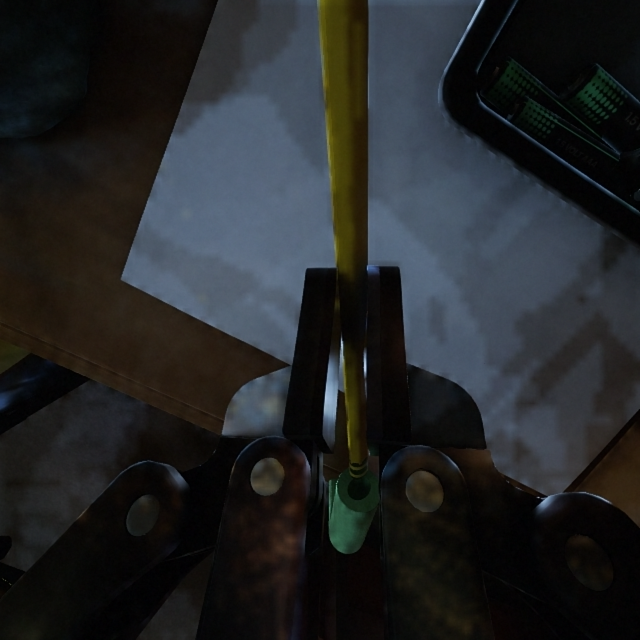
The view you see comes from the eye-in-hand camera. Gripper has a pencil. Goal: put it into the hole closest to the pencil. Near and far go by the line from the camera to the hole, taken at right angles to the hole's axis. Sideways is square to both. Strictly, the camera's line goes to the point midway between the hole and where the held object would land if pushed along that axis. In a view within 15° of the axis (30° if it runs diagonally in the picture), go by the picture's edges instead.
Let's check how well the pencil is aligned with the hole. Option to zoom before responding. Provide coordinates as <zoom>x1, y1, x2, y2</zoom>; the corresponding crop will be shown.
<zoom>310, 430, 410, 530</zoom>
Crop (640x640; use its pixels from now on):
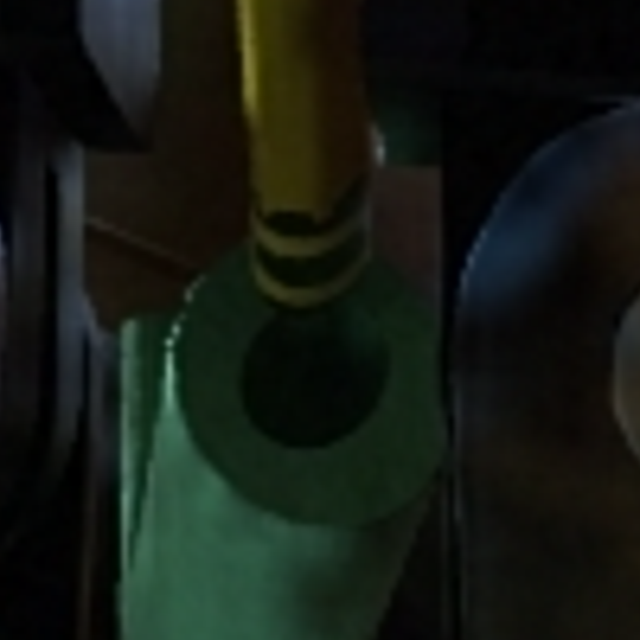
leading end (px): [317, 272]
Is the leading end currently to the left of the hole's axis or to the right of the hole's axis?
left
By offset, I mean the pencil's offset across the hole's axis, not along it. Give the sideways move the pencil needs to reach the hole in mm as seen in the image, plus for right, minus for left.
+1 mm
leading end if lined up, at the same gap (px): [318, 357]
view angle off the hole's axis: 24°
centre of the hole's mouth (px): [314, 371]
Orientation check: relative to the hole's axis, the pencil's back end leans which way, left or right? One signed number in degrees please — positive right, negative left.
-8
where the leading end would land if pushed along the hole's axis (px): [313, 287]
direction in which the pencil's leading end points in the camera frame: [0.09, 0.78, 0.62]
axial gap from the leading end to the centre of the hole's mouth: 2 mm
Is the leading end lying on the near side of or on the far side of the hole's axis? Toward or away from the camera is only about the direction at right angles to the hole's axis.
far side
